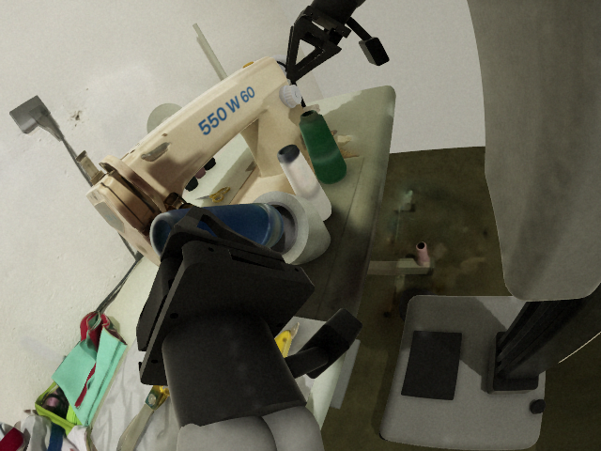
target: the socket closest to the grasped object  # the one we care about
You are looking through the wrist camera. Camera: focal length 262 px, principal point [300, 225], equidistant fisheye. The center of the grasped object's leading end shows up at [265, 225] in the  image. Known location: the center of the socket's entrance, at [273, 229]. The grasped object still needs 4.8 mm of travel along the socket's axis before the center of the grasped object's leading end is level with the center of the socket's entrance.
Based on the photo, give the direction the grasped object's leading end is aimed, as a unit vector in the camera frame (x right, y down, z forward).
[0.37, -0.05, 0.93]
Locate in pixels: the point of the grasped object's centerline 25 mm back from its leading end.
[254, 226]
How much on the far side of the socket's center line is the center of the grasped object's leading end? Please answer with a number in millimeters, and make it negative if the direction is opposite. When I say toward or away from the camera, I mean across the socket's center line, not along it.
7.0
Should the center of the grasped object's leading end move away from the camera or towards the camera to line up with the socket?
towards
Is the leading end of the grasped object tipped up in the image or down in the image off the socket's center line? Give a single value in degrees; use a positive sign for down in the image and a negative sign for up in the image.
-4.0
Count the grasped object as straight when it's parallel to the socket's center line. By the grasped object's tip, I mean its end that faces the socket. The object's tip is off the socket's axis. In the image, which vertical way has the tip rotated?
Up
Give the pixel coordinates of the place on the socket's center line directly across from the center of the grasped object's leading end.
[271, 229]
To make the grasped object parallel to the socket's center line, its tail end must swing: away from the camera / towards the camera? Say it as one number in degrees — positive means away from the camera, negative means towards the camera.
3.1
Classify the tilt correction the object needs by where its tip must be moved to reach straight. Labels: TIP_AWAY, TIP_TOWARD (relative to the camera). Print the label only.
TIP_TOWARD
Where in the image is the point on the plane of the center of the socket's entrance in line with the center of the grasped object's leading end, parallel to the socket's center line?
[268, 225]
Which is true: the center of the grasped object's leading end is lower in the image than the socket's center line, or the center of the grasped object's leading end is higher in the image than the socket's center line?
higher
